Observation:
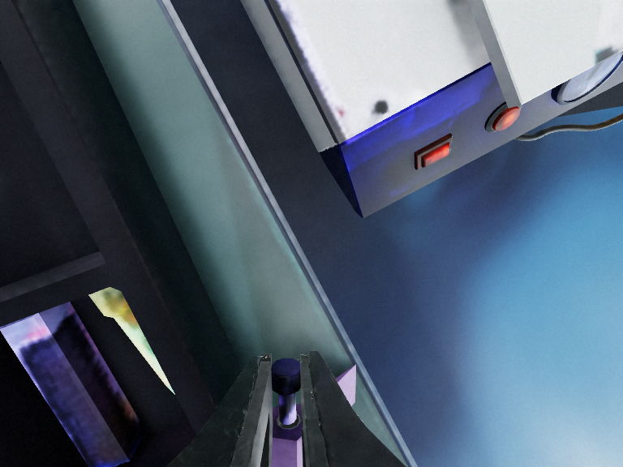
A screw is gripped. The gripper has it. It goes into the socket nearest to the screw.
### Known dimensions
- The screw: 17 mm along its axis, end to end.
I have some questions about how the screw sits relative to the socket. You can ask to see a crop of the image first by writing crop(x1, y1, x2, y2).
crop(220, 340, 330, 450)
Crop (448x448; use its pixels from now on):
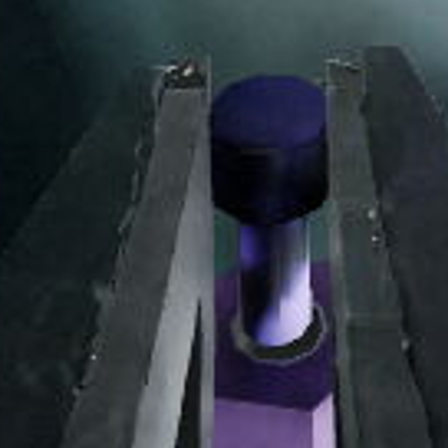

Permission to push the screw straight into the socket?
No. Move the screw 1.9 mm farther from the camera. Then push it straight in.

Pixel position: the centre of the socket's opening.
(279, 327)

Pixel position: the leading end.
(275, 324)

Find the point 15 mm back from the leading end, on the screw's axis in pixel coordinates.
(269, 134)

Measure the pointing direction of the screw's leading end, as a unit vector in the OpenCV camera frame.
[0.01, 0.98, 0.22]

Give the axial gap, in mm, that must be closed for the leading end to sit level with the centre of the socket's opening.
1.9 mm

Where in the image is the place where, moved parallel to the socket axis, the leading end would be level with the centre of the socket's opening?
(275, 347)

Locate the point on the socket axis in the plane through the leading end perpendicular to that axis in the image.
(278, 304)
